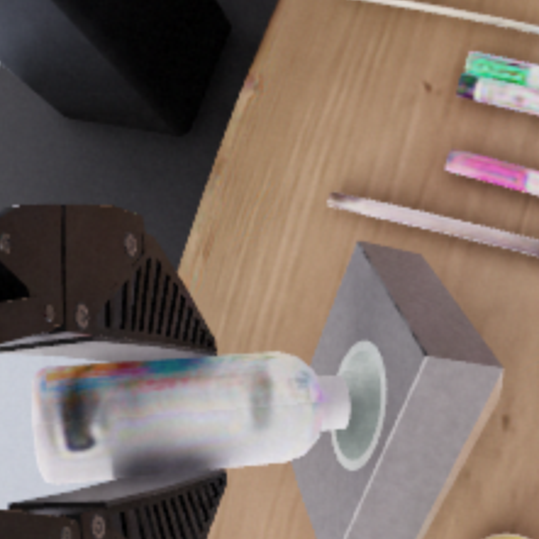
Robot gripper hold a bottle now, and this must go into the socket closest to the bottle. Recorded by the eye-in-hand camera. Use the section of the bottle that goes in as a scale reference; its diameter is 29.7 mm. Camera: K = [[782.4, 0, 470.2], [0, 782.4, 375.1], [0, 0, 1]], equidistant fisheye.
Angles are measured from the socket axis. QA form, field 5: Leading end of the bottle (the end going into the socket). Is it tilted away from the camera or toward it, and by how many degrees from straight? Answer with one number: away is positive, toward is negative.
-5°

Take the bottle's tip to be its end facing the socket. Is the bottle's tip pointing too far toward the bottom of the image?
No

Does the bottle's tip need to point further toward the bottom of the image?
Yes
